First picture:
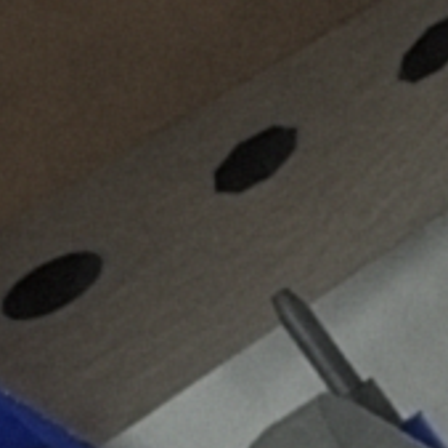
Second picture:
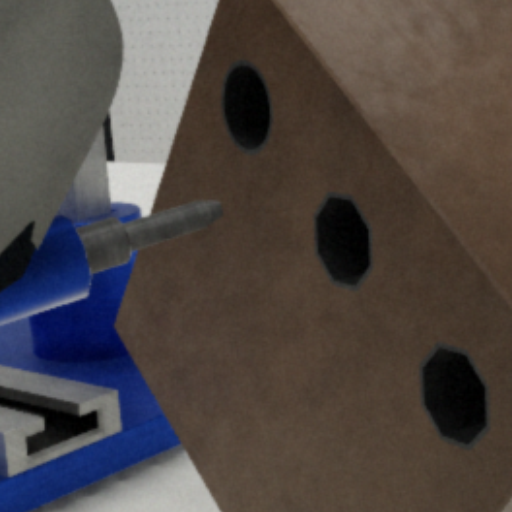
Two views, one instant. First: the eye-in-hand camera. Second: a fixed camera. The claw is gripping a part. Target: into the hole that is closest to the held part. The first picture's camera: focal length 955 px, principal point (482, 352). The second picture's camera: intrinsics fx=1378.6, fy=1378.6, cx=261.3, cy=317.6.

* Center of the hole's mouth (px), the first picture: (256, 160)
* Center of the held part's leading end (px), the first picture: (278, 292)
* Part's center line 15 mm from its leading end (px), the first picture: (350, 391)
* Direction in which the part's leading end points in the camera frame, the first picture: [-0.59, -0.81, -0.03]
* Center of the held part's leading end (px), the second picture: (218, 208)
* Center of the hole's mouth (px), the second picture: (342, 241)
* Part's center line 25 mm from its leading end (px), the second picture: (53, 260)
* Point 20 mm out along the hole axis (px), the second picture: (225, 265)
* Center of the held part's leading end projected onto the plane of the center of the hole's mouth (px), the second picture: (319, 190)
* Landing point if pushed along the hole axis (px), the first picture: (199, 186)

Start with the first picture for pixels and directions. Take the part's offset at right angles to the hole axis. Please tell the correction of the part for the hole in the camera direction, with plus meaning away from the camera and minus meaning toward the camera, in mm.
+3.5 mm

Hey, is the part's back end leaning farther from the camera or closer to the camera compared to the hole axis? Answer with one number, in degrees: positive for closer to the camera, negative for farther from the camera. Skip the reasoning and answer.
-10

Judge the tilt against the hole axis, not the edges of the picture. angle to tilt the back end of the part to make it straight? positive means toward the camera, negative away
+10°

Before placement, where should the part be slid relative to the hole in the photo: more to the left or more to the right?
It should be slid more to the right.
